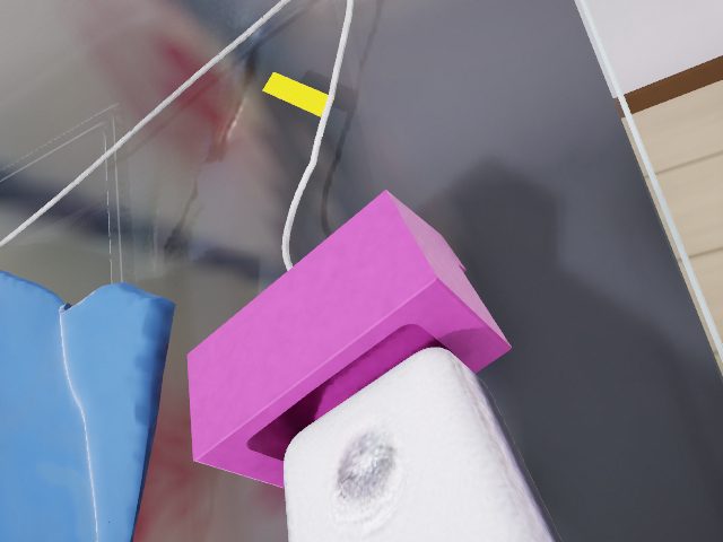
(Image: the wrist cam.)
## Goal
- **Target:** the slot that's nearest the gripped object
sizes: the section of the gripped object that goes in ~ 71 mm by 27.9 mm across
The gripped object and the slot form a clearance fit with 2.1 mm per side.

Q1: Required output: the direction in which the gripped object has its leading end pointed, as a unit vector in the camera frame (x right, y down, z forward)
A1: [-0.19, -0.60, 0.78]
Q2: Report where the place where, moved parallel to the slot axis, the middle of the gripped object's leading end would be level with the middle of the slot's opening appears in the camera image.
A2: (374, 395)
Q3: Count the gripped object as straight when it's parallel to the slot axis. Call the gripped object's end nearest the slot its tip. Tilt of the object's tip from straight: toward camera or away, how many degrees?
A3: Away, 5°
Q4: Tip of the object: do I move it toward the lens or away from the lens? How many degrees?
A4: Toward the lens, 5°
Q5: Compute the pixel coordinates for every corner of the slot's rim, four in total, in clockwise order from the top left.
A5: (238, 445), (409, 318), (458, 356), (300, 467)
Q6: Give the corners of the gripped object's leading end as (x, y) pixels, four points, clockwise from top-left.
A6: (291, 433), (426, 341), (464, 374), (335, 457)
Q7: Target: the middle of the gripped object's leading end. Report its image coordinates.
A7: (377, 403)
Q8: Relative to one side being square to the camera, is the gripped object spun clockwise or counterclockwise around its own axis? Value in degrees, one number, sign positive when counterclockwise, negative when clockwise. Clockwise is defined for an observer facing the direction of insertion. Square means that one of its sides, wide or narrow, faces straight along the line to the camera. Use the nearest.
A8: 28
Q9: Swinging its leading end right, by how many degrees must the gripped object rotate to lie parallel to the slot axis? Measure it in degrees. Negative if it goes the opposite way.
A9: -5
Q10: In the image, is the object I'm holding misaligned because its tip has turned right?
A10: Yes
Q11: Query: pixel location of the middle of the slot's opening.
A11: (349, 400)
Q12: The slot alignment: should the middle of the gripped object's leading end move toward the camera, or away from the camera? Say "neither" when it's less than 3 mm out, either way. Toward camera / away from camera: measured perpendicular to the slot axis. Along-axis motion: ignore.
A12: neither
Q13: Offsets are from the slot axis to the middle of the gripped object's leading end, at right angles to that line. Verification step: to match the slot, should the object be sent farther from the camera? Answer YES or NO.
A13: NO
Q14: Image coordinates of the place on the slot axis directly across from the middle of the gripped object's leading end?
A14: (351, 409)
